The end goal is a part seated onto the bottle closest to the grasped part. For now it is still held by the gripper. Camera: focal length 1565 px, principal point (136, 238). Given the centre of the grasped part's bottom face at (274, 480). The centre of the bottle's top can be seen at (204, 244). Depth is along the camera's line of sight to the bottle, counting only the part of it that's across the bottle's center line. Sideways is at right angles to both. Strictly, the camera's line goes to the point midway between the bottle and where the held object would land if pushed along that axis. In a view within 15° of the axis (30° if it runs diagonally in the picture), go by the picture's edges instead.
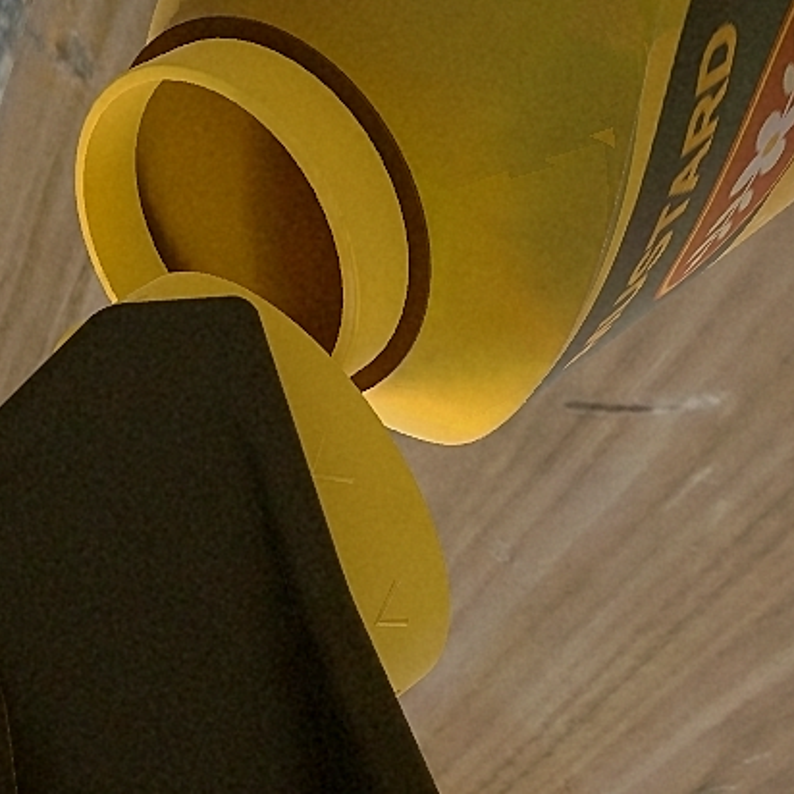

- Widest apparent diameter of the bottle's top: 383 px
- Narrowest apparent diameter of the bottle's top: 247 px
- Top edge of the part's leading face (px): (150, 282)
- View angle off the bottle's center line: 50°
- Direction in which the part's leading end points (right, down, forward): [0.77, -0.43, 0.46]
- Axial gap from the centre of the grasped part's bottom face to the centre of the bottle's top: 11.8 mm
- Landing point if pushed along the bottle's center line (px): (357, 419)
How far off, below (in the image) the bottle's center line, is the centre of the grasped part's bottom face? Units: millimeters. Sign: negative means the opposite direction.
21.2
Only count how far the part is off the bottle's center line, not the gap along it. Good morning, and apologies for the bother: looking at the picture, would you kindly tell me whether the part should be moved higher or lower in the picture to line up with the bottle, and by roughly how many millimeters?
Higher, by 21.2 mm
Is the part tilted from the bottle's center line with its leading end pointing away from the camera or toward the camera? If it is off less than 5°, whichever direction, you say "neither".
Toward
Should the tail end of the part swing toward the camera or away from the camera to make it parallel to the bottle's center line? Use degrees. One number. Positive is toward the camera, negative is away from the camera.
10
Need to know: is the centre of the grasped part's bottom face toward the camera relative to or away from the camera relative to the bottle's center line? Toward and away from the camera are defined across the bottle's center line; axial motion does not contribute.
Toward
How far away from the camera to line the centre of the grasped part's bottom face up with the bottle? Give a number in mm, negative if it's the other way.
4.6
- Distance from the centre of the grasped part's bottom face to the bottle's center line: 21.7 mm
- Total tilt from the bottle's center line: 10°
